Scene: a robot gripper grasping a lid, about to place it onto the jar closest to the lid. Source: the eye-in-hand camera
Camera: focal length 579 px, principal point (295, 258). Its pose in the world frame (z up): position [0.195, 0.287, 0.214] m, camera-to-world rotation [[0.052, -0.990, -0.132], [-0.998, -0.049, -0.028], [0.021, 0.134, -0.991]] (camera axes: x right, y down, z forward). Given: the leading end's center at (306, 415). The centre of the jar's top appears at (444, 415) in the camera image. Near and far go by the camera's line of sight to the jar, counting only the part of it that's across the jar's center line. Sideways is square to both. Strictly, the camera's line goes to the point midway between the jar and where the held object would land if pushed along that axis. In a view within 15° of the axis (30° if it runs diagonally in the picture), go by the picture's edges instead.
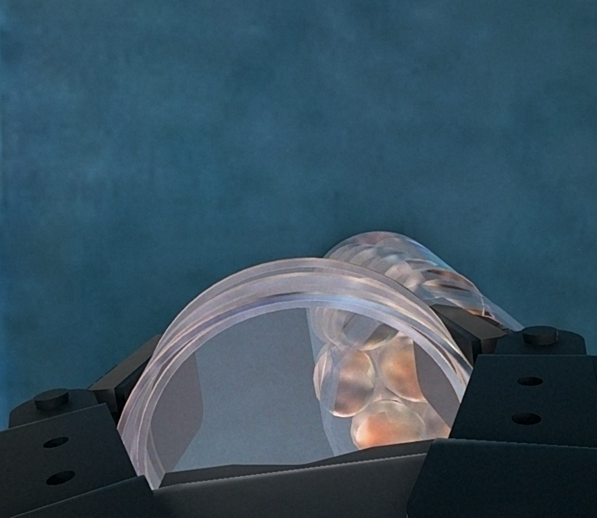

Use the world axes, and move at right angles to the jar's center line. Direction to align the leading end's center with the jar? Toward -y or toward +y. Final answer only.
-y

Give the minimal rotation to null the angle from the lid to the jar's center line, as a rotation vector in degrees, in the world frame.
[-1, 6, 0]

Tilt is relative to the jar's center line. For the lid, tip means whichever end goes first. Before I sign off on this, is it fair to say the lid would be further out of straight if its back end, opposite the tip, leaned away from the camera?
Yes

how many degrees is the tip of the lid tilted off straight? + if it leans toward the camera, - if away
+6°

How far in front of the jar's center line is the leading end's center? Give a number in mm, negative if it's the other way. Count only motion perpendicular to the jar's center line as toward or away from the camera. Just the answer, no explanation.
+18.3

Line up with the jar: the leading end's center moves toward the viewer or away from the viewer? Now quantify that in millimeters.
away, 18.3 mm

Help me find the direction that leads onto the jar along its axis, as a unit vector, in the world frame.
[0.00, 0.00, -1.00]

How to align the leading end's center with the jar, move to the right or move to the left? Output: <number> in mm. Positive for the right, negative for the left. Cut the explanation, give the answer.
+23.4

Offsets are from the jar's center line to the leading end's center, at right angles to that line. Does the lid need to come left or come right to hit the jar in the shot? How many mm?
Right, 23.4 mm
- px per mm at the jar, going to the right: 5.0
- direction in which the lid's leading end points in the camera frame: [-0.03, -0.24, 0.97]
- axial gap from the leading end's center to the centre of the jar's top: 17.9 mm
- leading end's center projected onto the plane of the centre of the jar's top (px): (302, 379)
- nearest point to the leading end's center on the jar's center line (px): (473, 456)
